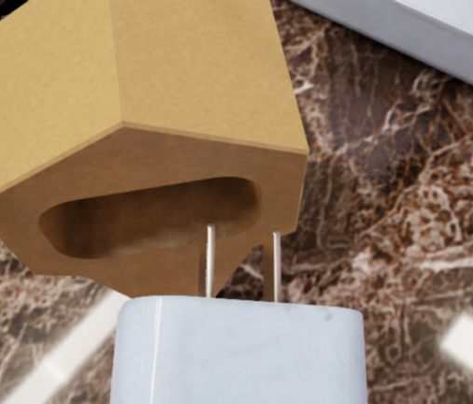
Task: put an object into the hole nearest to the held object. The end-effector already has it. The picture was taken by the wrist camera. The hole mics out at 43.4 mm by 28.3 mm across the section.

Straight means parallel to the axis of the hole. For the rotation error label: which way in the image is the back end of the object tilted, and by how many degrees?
Left, 11°
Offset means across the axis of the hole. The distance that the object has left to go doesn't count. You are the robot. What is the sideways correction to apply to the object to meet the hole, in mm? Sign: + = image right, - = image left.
-16.0 mm
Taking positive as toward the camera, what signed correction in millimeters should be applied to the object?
-5.3 mm
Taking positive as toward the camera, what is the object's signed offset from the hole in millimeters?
+5.3 mm
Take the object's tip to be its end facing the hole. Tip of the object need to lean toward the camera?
No
